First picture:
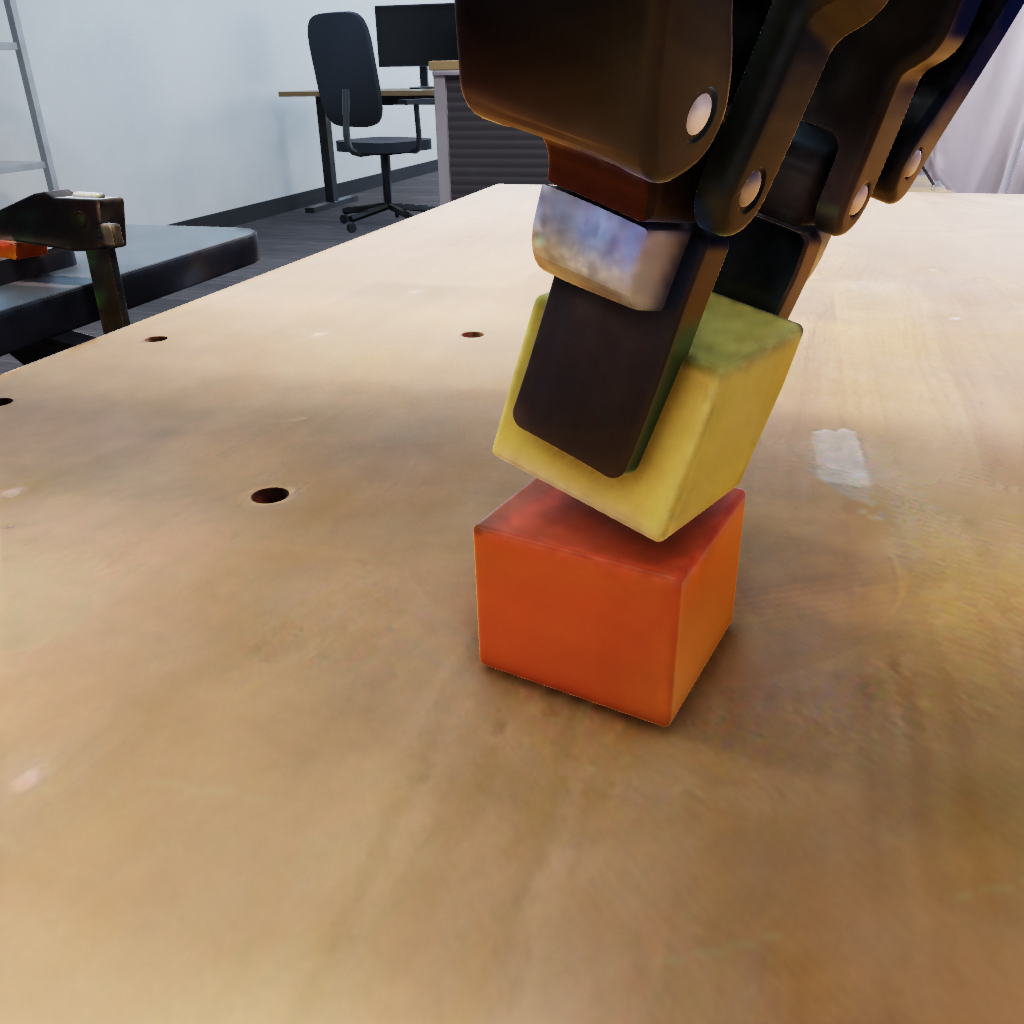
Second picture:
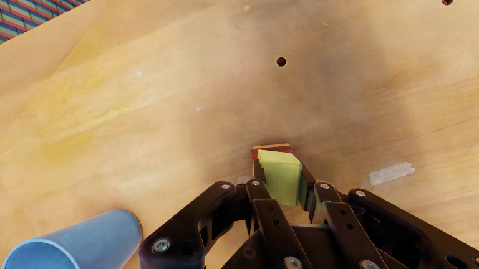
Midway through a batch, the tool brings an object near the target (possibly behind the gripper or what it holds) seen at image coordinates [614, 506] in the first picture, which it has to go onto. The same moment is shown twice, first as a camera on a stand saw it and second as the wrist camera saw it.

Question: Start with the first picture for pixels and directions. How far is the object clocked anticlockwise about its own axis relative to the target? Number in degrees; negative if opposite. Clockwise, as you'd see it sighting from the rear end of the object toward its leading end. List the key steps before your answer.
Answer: Across its leading end, its midline runs from (540, 432) to (704, 515)
Matched to the target, that would run from (532, 436) to (710, 509)
So it's rolled about 9° clockwise
So: -9
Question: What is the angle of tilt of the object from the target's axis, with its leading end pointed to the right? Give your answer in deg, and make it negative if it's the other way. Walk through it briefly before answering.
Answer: Leading end at (618, 471)
10 mm back along its center line: (631, 419)
If it were straight, that would be at (620, 416)
The difference has a component of 11.2 px to the right
At about 6.07 px/mm, that's 11.2 / 6.07 = 1.8 mm
Its rear end leans asin(1.8 / 10) = 10° that way, so its leading end points to the left
So: -10
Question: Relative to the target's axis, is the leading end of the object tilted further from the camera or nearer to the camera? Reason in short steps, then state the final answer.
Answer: If it were straight, the object would be seen about 66° from end-on
It's seen about 63° from end-on
Its rear end leans 66 - 63 = 3° nearer to the camera, so its leading end points further from the camera
So: further
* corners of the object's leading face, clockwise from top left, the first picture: (489, 455), (586, 412), (743, 487), (659, 547)
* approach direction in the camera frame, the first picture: [0.01, 0.89, 0.45]
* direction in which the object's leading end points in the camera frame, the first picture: [-0.16, 0.84, 0.52]
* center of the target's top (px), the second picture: (272, 167)
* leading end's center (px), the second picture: (273, 168)
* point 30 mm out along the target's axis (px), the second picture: (273, 174)
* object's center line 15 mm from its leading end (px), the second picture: (274, 175)
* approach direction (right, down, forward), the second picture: [0.14, -0.02, 0.99]
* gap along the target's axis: 6.4 mm
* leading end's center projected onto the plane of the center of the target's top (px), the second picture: (273, 167)
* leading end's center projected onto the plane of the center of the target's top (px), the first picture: (616, 505)
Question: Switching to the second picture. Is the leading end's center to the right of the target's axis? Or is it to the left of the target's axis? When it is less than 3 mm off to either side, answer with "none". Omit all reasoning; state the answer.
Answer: none
